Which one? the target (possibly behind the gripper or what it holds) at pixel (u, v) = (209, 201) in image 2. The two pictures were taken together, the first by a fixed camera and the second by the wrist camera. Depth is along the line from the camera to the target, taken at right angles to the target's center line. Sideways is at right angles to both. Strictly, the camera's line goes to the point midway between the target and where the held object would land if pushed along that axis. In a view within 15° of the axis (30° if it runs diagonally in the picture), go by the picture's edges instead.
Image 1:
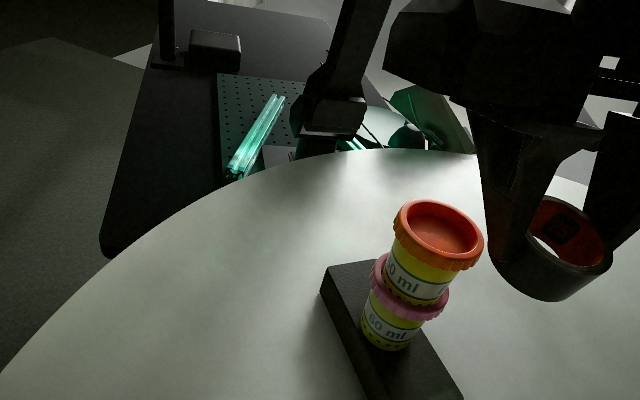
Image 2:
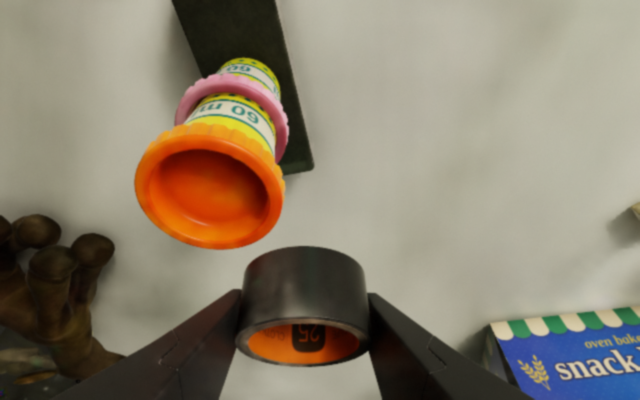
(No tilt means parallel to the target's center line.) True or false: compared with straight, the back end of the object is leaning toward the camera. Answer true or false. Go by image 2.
false

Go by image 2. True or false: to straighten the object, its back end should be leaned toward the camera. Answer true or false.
true

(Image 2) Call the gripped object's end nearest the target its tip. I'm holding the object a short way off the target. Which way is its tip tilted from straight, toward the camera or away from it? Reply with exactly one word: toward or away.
toward

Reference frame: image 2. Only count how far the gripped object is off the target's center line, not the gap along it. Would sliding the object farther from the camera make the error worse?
Yes

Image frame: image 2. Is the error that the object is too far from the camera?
Yes

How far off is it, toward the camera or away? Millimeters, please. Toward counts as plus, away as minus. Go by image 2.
-25.5 mm

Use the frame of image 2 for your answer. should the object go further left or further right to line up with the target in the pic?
further left

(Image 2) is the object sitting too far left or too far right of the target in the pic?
too far right

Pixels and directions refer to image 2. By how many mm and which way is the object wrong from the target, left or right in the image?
37.9 mm right
